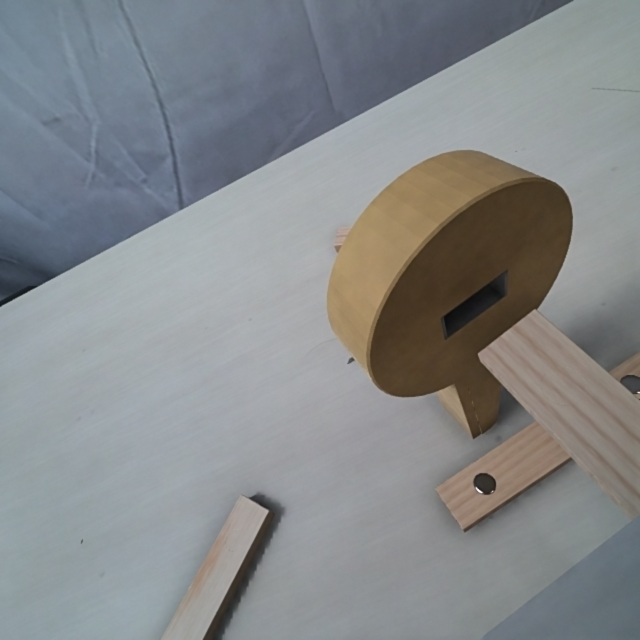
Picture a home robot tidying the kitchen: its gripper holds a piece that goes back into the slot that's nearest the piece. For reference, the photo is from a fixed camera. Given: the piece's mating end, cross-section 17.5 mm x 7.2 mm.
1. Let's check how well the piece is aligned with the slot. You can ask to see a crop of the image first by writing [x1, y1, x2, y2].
[290, 270, 640, 620]
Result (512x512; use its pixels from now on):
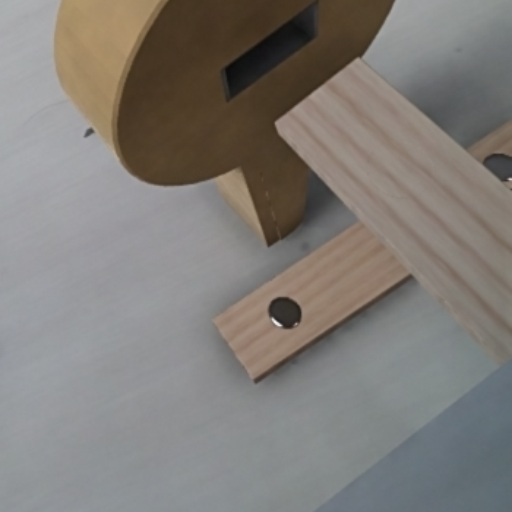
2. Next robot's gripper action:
Tilt the piece's tail end 6° up in the image and 8° closer to the camera, pivoting on its leading end. Roll it 12° clockwise, as seen from its tail end. Move the piece 1.1 mm up in the image and 1.8 mm closer to the camera. Then slide it straight in.
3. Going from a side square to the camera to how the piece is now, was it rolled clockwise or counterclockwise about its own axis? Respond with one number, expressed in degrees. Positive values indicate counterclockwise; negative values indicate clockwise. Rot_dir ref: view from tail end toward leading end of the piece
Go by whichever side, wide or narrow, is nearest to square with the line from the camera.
-11
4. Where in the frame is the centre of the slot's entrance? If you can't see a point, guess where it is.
[271, 52]
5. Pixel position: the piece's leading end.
[316, 95]
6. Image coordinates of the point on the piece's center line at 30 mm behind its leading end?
[467, 242]
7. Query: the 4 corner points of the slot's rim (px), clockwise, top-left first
[224, 68], [314, 3], [314, 37], [230, 98]
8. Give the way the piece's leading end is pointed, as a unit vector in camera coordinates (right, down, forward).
[-0.49, -0.69, 0.53]
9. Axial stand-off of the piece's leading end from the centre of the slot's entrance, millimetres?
10.9 mm
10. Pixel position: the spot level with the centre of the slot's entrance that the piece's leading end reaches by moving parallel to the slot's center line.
[270, 60]
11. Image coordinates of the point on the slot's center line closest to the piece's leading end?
[317, 88]
